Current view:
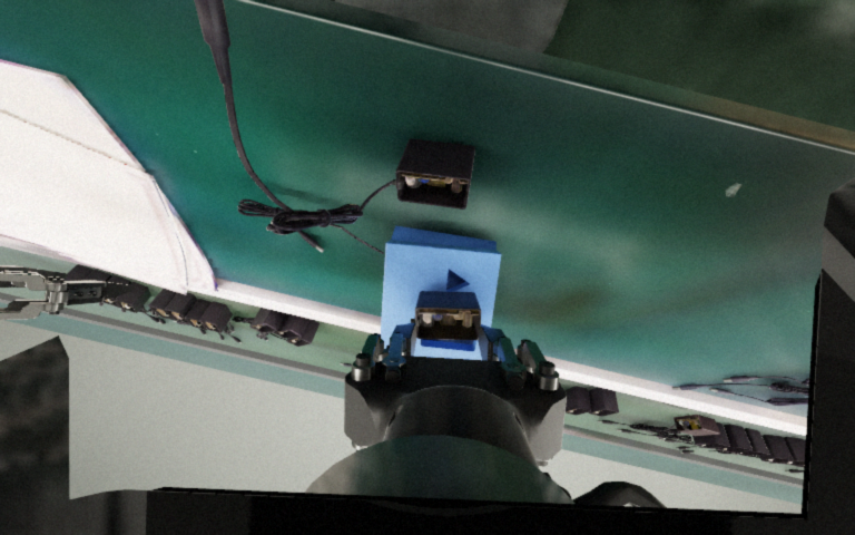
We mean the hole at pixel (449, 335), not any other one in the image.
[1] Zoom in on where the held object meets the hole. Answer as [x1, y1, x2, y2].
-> [350, 190, 540, 380]
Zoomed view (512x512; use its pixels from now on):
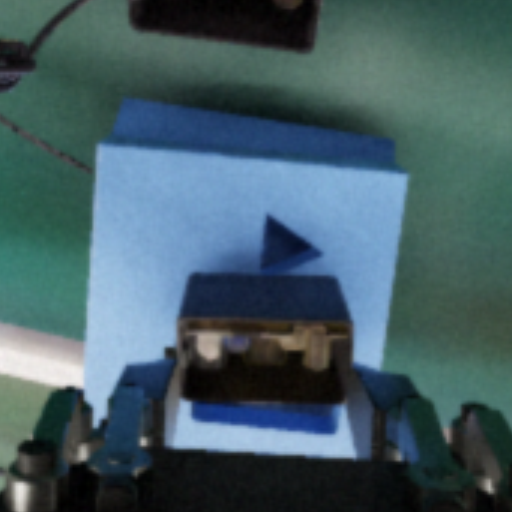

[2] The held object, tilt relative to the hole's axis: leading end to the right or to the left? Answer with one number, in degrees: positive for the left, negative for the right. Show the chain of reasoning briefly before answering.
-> Leading end at [262, 310]
30 mm back along its center line: [263, 347]
If it were straight, that would be at [264, 343]
The difference has a component of 0.9 px to the left
At about 3.43 px/mm, that's 0.9 / 3.43 = 0.3 mm
Its rear end leans asin(0.3 / 30) = 1° that way, so its leading end points to the right
Answer: -1

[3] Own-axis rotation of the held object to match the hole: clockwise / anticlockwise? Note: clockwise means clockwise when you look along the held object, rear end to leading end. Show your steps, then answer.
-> Across its leading end, its midline runs from [187, 308] to [337, 312]
Matched to the hole, that would run from [187, 303] to [337, 318]
So it's rolled about 5° anticlockwise
Answer: clockwise

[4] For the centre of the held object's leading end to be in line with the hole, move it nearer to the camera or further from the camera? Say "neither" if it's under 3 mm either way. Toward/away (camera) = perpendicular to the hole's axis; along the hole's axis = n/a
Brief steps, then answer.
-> Leading end at [262, 310], hole at [267, 391]
Gap along the axis ≈ 4.1 mm
Pushed straight in, it lands at [261, 306]
Its miss has a component of 84.4 px nearer to the camera
Scale that way ≈ 2.8 px/mm
Offset = 84.4 / 2.8 = 30.1 mm
Answer: further
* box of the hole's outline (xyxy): [189, 345, 347, 436]
